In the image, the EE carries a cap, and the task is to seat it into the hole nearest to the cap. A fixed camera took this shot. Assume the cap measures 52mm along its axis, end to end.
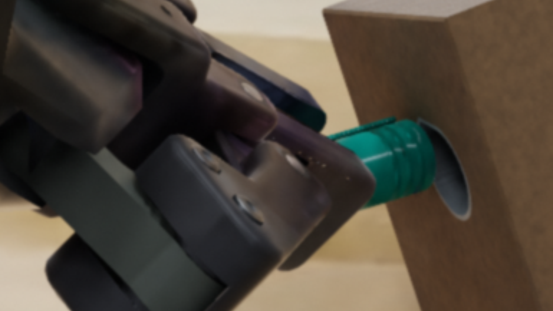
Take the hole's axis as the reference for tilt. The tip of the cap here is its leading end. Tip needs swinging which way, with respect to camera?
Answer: Toward the camera.
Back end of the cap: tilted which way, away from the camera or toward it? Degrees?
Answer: Toward the camera, 13°
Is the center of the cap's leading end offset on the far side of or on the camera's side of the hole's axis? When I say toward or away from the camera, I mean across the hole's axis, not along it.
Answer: Far side
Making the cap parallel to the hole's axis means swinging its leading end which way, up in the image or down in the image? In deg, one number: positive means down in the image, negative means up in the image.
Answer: -3
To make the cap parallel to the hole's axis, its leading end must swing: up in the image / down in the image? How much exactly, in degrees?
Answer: Up, 3°
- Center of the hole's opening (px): (443, 167)
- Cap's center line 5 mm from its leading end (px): (388, 159)
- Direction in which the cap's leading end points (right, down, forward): [0.84, -0.27, 0.47]
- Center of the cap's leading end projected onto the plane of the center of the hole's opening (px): (422, 147)
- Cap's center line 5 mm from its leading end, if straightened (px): (386, 161)
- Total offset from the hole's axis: 7.3 mm
